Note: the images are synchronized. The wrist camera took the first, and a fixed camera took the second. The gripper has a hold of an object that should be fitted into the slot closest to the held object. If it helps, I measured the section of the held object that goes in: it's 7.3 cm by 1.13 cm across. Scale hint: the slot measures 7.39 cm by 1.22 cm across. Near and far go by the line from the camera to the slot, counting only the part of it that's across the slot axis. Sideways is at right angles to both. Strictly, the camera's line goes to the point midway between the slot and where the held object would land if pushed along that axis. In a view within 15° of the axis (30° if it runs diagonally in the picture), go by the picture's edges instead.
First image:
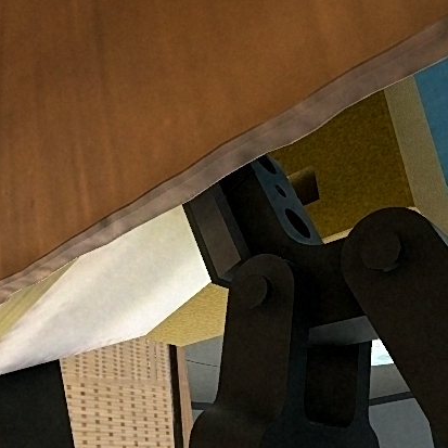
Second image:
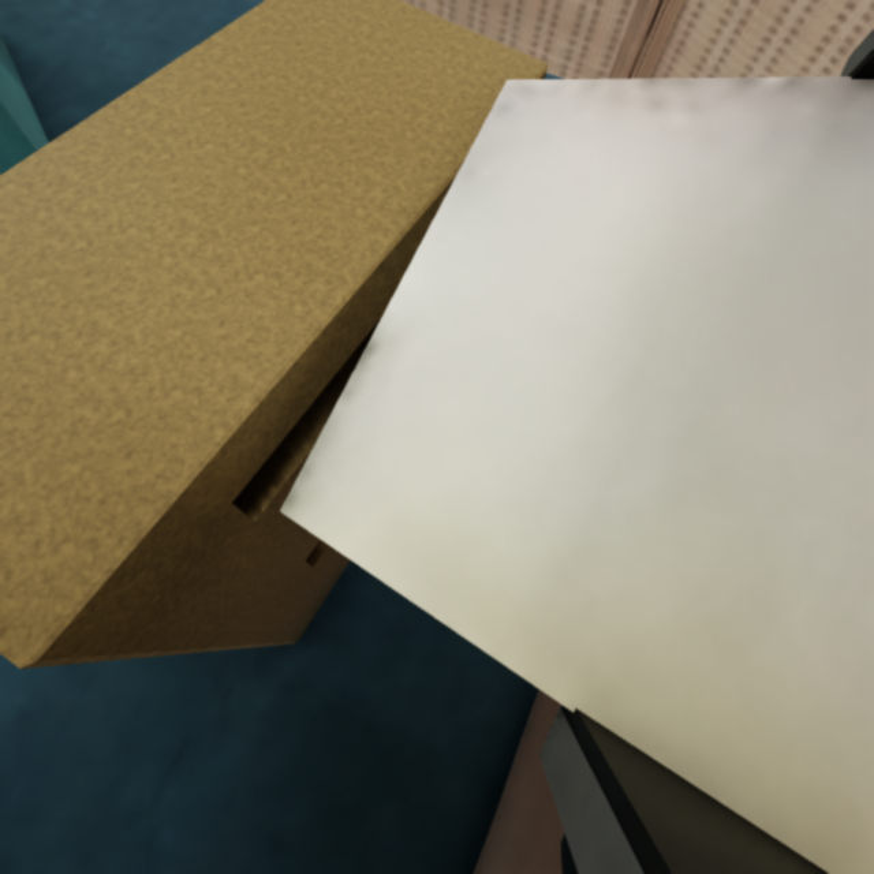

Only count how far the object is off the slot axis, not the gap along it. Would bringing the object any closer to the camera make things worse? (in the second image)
Yes

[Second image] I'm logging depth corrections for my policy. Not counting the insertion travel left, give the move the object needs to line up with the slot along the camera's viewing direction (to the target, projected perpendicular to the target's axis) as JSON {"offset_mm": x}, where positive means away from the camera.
{"offset_mm": 13.3}

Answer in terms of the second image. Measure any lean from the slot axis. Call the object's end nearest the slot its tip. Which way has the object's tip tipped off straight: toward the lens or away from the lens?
Away from the lens, by 18°.

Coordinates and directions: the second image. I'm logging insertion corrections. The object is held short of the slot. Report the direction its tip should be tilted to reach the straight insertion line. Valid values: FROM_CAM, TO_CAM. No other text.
TO_CAM

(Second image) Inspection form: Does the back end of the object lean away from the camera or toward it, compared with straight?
The back end leans 18° toward the camera.

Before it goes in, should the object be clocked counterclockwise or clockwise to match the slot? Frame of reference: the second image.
clockwise

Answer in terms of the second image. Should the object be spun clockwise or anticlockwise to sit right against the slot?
clockwise

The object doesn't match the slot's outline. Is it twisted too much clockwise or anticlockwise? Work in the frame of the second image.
anticlockwise

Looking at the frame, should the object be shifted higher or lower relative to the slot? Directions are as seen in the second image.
Lower

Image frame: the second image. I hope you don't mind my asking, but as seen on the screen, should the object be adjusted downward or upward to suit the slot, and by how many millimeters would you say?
Downward, 9.4 mm

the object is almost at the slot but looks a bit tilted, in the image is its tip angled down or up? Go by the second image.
its tip is angled down.

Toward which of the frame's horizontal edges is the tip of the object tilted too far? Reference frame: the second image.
Toward the bottom edge
